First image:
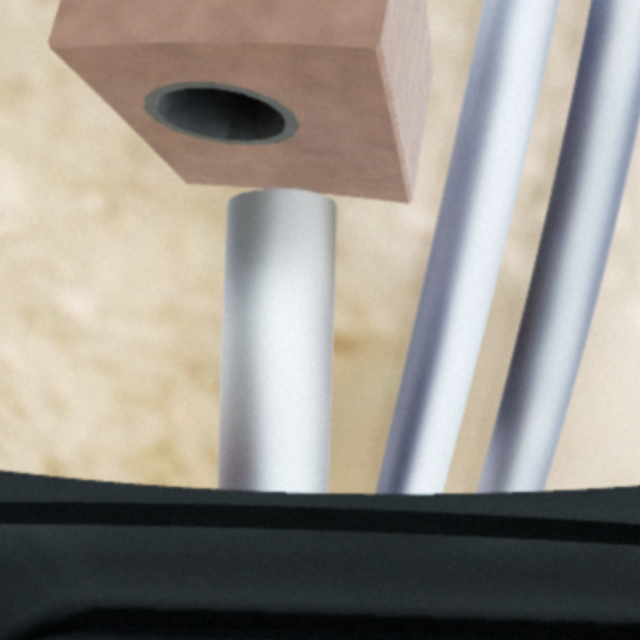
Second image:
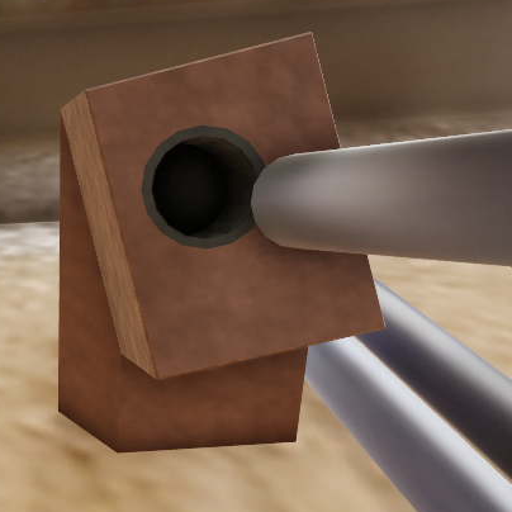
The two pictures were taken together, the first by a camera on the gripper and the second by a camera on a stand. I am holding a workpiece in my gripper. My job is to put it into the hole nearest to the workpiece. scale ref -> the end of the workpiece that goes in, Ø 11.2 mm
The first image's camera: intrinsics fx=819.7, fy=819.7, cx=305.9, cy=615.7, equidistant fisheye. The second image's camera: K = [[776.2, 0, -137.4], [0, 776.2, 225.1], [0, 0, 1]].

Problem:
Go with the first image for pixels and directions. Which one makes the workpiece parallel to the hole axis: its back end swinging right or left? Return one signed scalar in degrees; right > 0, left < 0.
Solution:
-8
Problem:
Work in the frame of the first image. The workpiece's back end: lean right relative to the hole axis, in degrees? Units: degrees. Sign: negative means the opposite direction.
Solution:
8
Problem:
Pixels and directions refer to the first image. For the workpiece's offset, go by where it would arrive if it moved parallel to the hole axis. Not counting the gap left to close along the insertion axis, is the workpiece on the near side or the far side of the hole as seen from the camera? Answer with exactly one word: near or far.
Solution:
far
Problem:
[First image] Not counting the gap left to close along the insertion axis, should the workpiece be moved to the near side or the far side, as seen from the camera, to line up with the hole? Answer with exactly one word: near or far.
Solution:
near
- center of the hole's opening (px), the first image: (220, 115)
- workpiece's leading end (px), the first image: (282, 204)
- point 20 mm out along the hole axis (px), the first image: (184, 295)
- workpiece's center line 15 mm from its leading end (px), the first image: (277, 344)
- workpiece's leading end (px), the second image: (296, 201)
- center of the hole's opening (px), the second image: (204, 187)
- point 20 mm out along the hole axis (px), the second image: (270, 181)
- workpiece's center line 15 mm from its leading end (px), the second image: (385, 200)
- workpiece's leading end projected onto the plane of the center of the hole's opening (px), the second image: (266, 202)
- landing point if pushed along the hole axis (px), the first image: (295, 133)
